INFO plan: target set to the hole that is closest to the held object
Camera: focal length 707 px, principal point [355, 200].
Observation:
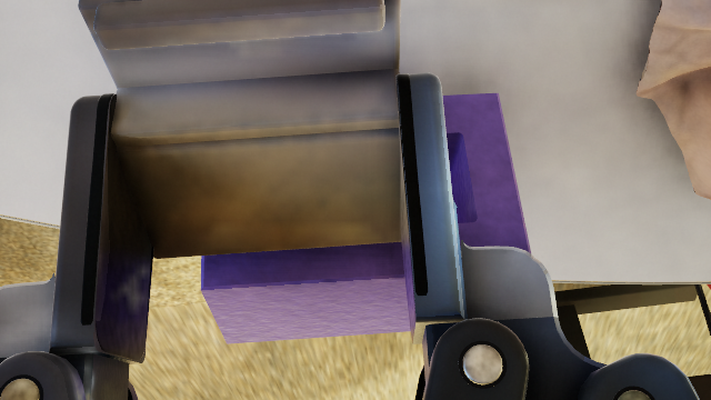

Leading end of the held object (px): [279, 204]
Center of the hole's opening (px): [361, 181]
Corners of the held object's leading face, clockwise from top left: [163, 167], [395, 151], [406, 244], [153, 262]
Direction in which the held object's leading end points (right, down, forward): [0.04, 0.54, 0.84]
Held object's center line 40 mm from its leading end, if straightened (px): [259, 65]
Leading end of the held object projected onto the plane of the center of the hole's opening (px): [283, 228]

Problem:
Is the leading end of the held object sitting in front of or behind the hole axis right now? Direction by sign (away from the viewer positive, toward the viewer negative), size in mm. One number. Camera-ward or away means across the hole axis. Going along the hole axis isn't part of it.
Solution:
-9.8

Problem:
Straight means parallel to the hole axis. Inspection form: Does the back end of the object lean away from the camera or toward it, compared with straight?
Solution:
The back end leans 6.2° away from the camera.

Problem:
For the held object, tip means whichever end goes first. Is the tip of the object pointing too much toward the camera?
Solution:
Yes

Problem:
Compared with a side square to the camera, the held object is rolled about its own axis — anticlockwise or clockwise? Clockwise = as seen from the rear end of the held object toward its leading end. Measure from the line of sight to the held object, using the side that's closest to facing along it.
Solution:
Clockwise

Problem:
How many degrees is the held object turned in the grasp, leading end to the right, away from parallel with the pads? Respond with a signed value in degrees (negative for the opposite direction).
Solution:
-0.2

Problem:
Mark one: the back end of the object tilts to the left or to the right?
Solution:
left

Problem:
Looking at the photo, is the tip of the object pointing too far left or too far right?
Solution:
It's pointing too far right.
